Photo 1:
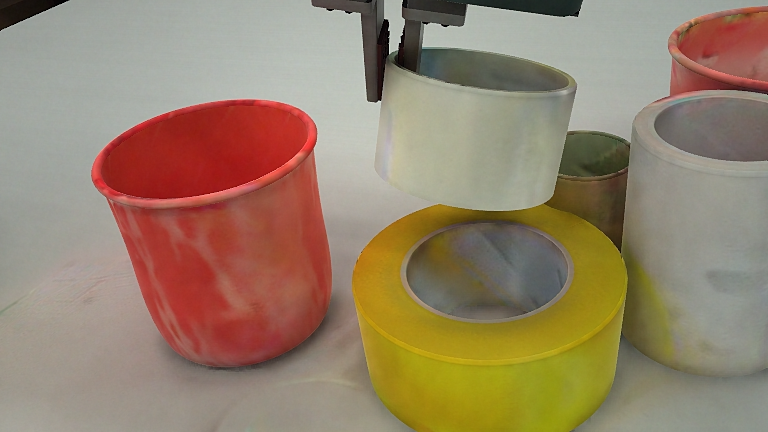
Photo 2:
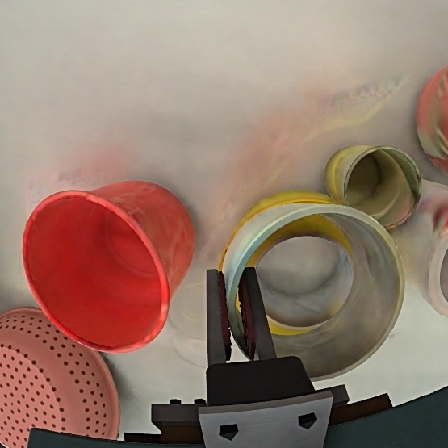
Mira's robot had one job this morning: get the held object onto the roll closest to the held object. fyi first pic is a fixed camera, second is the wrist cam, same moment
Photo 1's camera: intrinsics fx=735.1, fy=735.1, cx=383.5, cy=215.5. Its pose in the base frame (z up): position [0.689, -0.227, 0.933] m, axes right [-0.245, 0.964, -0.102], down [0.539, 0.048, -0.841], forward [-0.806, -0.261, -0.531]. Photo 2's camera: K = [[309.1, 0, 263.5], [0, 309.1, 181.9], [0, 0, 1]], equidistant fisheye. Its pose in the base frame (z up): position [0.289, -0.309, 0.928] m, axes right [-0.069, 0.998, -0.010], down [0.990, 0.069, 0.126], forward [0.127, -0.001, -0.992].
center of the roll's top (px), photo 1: (485, 266)
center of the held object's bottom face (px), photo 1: (463, 174)
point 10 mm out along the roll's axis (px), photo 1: (485, 250)
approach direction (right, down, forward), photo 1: [0.10, 0.84, 0.53]
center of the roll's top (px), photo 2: (304, 284)
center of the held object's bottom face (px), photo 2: (294, 275)
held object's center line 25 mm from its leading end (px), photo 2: (306, 285)
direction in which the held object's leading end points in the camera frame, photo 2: [-0.17, 0.06, 0.98]
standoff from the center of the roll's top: 38.3 mm
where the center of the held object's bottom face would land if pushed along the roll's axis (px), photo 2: (290, 254)
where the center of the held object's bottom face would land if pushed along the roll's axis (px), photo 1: (466, 237)
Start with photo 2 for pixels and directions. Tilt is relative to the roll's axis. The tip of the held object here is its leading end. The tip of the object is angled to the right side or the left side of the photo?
It is angled to the left side.
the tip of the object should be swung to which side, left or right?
right
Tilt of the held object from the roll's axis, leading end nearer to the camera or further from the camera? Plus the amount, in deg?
further, 8 degrees
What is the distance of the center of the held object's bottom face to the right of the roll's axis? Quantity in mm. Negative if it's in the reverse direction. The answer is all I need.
-5.1
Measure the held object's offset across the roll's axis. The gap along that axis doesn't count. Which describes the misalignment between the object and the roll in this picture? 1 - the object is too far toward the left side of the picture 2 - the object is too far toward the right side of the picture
1
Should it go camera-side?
No.
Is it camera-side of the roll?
Yes.
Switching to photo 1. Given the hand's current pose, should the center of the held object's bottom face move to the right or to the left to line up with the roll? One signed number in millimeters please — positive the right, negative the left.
9.0
